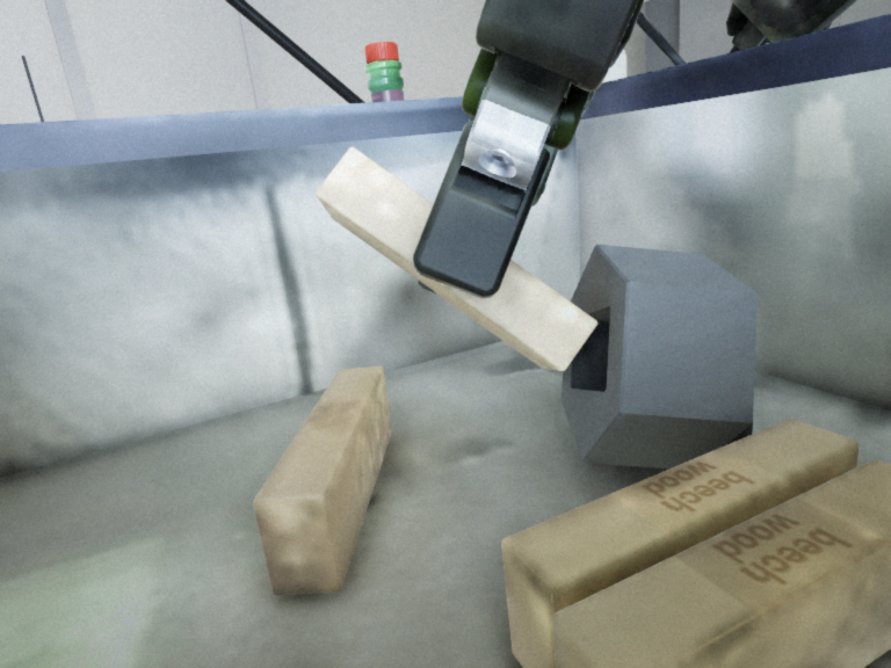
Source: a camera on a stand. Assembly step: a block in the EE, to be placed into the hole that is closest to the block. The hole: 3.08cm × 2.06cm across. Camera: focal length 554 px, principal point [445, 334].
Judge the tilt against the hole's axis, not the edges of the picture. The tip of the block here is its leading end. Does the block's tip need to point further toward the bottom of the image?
No
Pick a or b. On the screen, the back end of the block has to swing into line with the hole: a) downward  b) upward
a
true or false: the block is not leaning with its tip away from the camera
true
